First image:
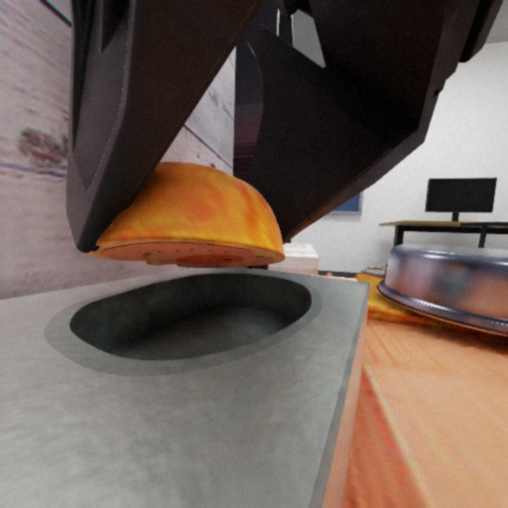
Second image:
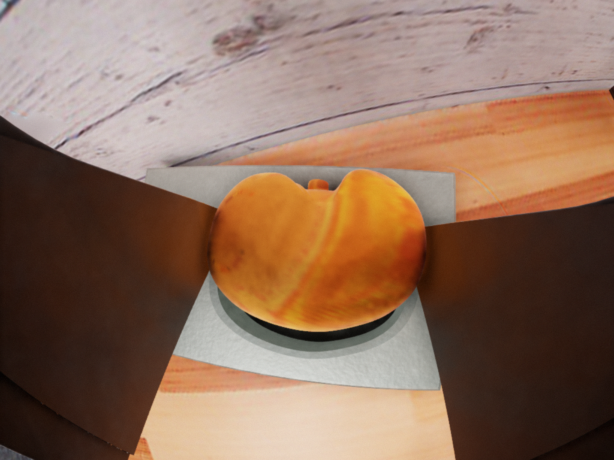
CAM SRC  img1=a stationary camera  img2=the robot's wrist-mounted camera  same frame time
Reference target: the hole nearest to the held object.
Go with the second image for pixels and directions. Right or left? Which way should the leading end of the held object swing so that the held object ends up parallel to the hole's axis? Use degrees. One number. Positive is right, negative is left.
+11
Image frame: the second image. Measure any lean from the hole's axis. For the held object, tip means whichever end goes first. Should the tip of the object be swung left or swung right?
It should be swung right.
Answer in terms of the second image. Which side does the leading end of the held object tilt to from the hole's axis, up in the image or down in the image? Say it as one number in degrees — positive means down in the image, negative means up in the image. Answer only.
+9
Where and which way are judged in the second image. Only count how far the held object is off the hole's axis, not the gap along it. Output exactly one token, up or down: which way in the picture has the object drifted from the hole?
up
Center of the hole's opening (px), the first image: x=218, y=294
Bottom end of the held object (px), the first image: x=205, y=260
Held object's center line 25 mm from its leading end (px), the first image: x=205, y=185
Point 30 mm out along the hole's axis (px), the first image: x=220, y=188
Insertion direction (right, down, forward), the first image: [-0.03, 0.99, 0.10]
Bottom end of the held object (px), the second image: x=316, y=253
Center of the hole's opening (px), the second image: x=309, y=277
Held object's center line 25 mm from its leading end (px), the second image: x=321, y=231
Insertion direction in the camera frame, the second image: [0.18, 0.12, 0.98]
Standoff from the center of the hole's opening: 0.87 cm
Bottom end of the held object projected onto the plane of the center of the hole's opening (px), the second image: x=320, y=254
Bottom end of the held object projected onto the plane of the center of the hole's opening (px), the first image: x=205, y=288
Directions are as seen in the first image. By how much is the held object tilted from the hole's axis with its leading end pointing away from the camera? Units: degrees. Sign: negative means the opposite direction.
-14
